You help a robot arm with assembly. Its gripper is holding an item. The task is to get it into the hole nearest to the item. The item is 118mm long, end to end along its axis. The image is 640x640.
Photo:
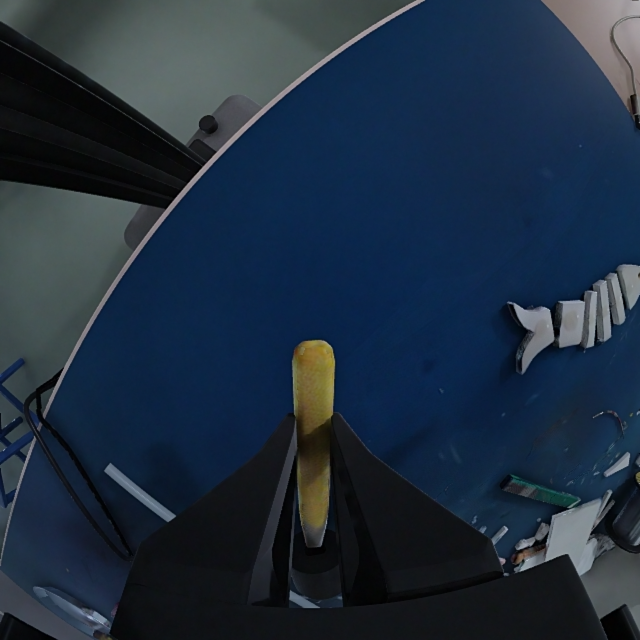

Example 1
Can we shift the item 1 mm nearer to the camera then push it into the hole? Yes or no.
No. That move goes the wrong way. Tilt the item's tail end 6 deg to the left and 10 deg further from the camera, pivoting on its leading end. Move the item 1 mm further from the camera. Then slide it straight in.

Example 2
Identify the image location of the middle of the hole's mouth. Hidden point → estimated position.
(315, 549)

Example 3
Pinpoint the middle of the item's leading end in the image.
(314, 544)

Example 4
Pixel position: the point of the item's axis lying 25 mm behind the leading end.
(313, 520)

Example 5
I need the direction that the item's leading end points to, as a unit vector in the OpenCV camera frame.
[-0.01, 0.93, 0.37]

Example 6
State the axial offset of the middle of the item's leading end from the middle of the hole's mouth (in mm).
6

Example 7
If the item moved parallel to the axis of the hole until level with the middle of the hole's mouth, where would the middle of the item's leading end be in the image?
(315, 550)
